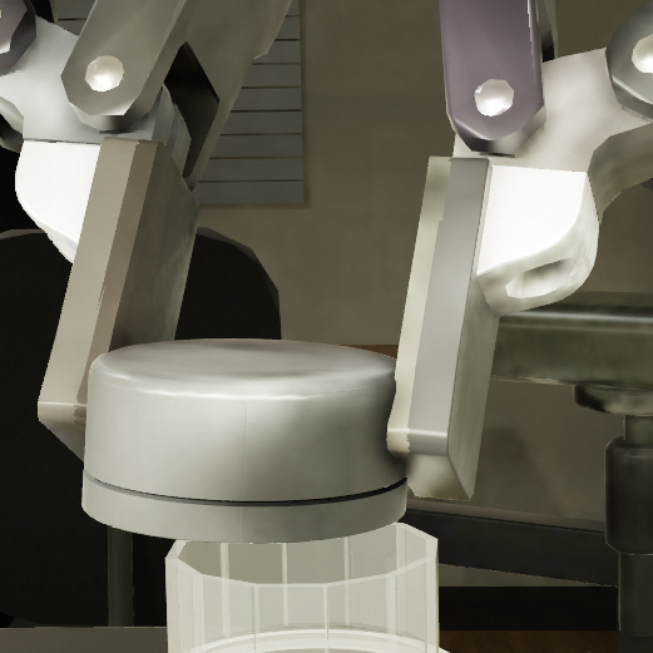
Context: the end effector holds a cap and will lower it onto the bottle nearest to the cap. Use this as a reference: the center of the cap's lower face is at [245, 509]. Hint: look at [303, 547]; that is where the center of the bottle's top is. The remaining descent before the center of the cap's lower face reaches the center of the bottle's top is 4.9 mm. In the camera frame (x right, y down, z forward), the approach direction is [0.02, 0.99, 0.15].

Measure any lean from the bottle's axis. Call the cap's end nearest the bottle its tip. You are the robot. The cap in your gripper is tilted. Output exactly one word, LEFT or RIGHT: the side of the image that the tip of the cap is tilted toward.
LEFT
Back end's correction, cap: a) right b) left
b
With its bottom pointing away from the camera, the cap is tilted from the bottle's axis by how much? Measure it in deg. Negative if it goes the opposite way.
-1
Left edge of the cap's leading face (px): [82, 503]
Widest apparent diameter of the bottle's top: 272 px
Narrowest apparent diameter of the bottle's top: 71 px
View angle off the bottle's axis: 75°
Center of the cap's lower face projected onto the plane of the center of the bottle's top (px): [246, 549]
